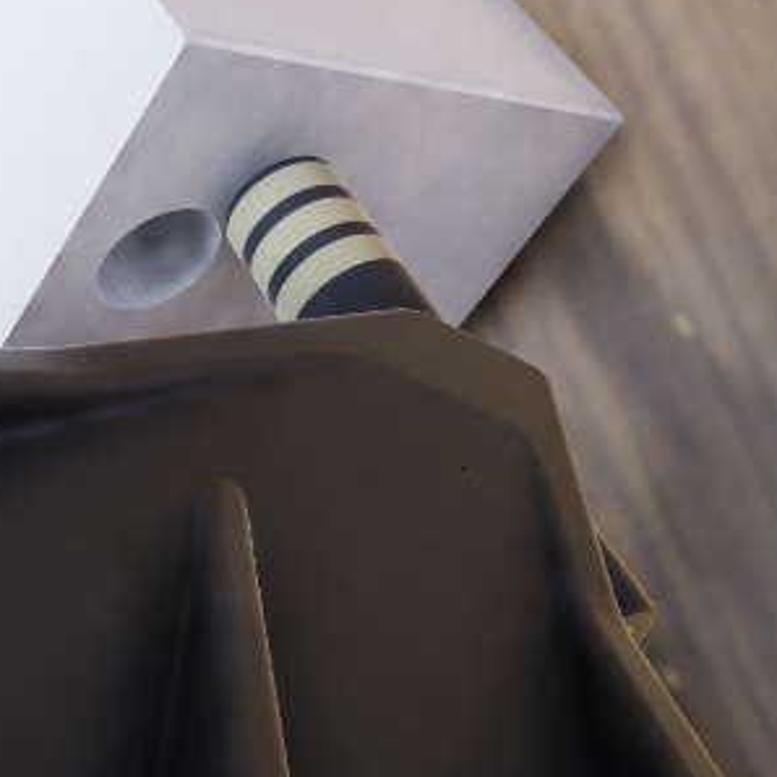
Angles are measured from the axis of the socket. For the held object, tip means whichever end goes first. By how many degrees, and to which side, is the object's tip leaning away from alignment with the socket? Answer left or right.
2 degrees, right

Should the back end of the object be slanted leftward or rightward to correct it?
It should be slanted rightward.

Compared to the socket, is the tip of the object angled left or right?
Right.

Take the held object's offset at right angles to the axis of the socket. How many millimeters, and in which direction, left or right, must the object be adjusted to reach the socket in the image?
10.6 mm, left

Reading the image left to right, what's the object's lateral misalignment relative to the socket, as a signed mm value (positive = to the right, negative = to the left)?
+10.6 mm

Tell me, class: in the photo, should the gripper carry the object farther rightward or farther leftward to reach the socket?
It should carry it farther leftward.
